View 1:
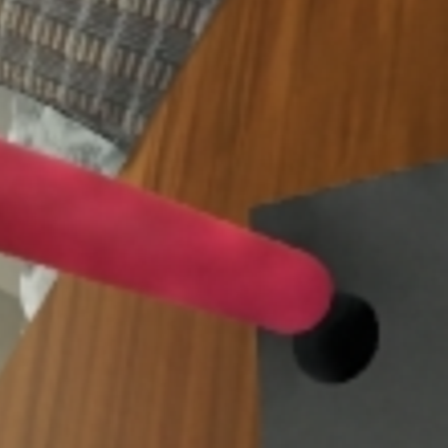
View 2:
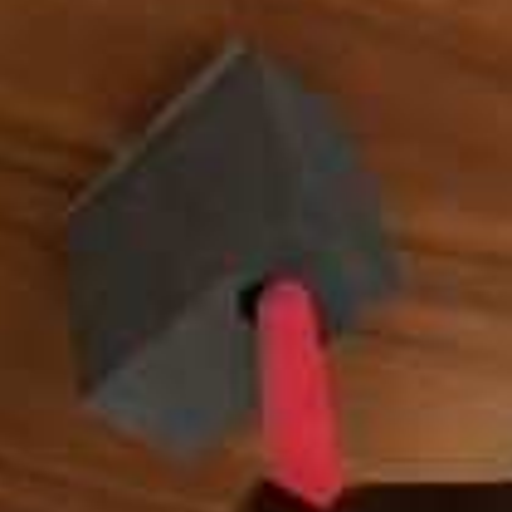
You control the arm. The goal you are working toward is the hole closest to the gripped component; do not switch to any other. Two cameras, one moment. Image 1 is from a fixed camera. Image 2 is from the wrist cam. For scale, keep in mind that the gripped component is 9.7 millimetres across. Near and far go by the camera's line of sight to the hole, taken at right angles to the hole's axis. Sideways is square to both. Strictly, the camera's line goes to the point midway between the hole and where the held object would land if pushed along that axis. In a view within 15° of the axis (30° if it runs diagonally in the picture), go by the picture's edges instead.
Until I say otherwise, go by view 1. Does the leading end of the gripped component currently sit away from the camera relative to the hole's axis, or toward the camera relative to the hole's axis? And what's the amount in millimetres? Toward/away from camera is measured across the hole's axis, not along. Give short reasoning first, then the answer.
View 1: leading end at (309,298), hole at (334,337)
View 2: leading end at (282,295), hole at (267,301)
Let g be the gap along the axis, d the offset away from view 1's camera, and s the offset downward in view 1
s ≈ -2.9 mm
In view 1 it looks 4.2 mm out along the axis: 0.46 g + 0.89 d + 0.02 s = 4.2
In view 2 it looks -0.3 mm out along the axis: 0.66 g - 0.75 d + 0.05 s = -0.3
Solving: g = 3.3 mm, d = 3.1 mm
Answer: Away, 3.1 mm
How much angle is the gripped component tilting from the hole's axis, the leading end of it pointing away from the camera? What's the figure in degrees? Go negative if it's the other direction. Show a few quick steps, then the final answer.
If it were straight, the gripped component would be seen about 29° from end-on
It's seen about 42° from end-on
Its rear end leans 42 - 29 = 13° away from the camera, so its leading end points toward the camera
Answer: -13
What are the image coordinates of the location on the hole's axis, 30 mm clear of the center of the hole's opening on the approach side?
(193,280)
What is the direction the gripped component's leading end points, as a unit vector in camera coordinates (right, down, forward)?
[0.74, 0.14, 0.66]
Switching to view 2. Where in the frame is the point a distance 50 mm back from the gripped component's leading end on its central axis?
(301,466)
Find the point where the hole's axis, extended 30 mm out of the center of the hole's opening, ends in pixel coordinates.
(298,423)
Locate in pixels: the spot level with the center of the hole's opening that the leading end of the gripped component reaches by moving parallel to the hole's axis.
(279,283)
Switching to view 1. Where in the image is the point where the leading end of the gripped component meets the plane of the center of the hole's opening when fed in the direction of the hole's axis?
(322,303)
